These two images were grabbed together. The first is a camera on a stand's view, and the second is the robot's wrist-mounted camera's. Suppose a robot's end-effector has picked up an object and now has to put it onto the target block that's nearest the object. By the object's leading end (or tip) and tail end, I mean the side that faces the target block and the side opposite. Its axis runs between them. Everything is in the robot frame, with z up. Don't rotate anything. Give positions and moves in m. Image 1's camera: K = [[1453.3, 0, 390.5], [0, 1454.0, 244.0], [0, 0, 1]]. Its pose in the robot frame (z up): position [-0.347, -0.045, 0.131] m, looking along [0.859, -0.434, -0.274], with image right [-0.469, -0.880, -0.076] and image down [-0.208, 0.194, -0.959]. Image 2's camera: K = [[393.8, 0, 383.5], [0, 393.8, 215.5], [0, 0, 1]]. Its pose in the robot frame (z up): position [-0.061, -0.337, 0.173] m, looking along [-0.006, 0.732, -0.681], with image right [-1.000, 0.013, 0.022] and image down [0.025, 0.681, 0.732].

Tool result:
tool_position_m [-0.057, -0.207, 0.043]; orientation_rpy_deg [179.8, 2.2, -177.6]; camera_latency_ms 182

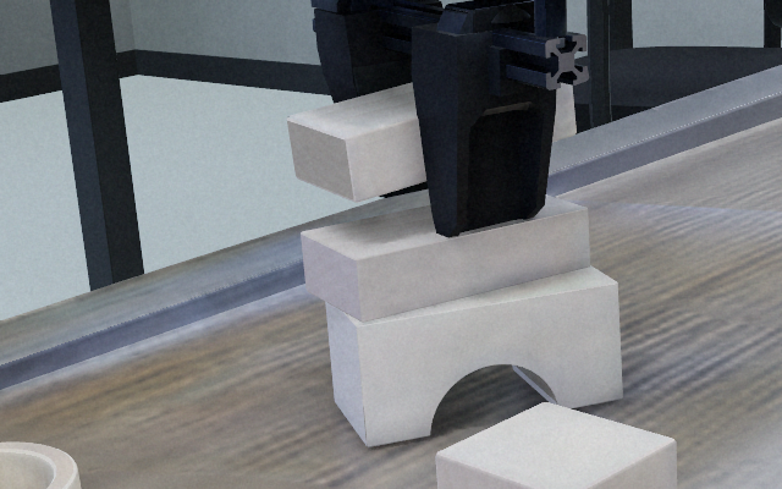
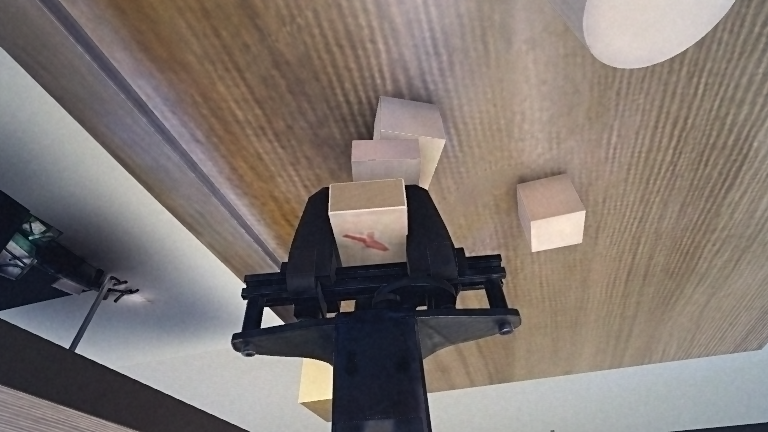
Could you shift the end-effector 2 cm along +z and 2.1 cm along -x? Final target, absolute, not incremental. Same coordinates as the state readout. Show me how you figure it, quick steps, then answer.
Now at [-0.057, -0.207, 0.043]
Move by [-0.021, 0.000, 0.020]
x: -0.057 - 0.021 = -0.078
y: -0.207 + 0.000 = -0.207
z: 0.043 + 0.020 = 0.063
Answer: [-0.078, -0.207, 0.063]
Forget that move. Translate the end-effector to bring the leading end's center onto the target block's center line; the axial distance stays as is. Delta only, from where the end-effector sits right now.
[-0.006, 0.003, 0.000]
